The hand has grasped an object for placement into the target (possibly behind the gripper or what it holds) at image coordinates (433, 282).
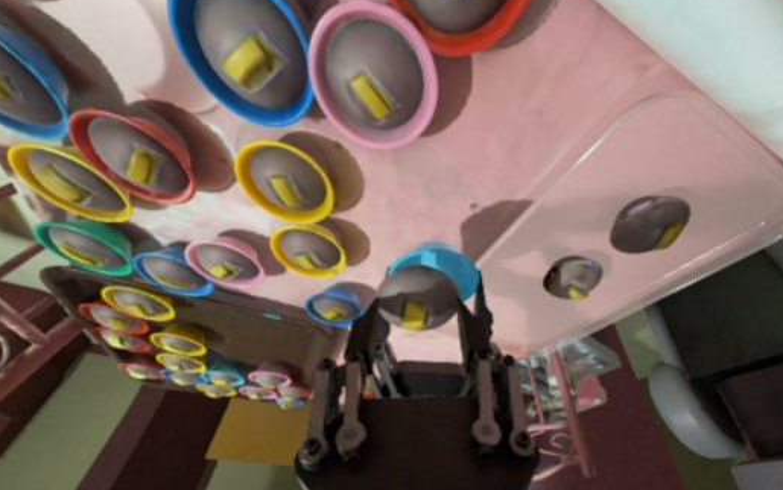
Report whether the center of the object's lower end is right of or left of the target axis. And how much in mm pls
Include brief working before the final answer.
Leading end at (418, 285), target at (433, 282)
Gap along the axis ≈ 9.3 mm
Pushed straight in, it lands at (419, 276)
Its miss has a component of 14.6 px left
Scale that way ≈ 1.22 px/mm
Offset = 14.6 / 1.22 = 12.0 mm
=> left, 12.0 mm
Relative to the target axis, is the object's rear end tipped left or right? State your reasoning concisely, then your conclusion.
Leading end at (418, 285)
30 mm back along its center line: (418, 312)
If it were straight, that would be at (416, 318)
The difference has a component of 2.3 px right
At about 1.4 px/mm, that's 2.3 / 1.4 = 1.6 mm
Its rear end leans asin(1.6 / 30) = 3° that way, so its leading end points left
=> right
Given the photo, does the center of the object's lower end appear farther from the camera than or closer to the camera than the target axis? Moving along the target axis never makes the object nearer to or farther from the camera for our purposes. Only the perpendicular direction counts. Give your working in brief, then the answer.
Leading end at (418, 285), target at (433, 282)
Gap along the axis ≈ 9.3 mm
Pushed straight in, it lands at (419, 276)
Its miss has a component of 5.7 px closer to the camera
Scale that way ≈ 0.77 px/mm
Offset = 5.7 / 0.77 = 7.4 mm
=> closer
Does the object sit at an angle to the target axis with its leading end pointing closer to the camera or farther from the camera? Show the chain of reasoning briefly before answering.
If it were straight, the object would be seen about 52° from end-on
It's seen about 39° from end-on
Its rear end leans 52 - 39 = 13° closer to the camera, so its leading end points farther from the camera
=> farther
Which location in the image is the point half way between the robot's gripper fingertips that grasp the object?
(418, 298)
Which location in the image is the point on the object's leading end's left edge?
(391, 284)
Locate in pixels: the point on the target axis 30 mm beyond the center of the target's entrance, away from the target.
(432, 313)
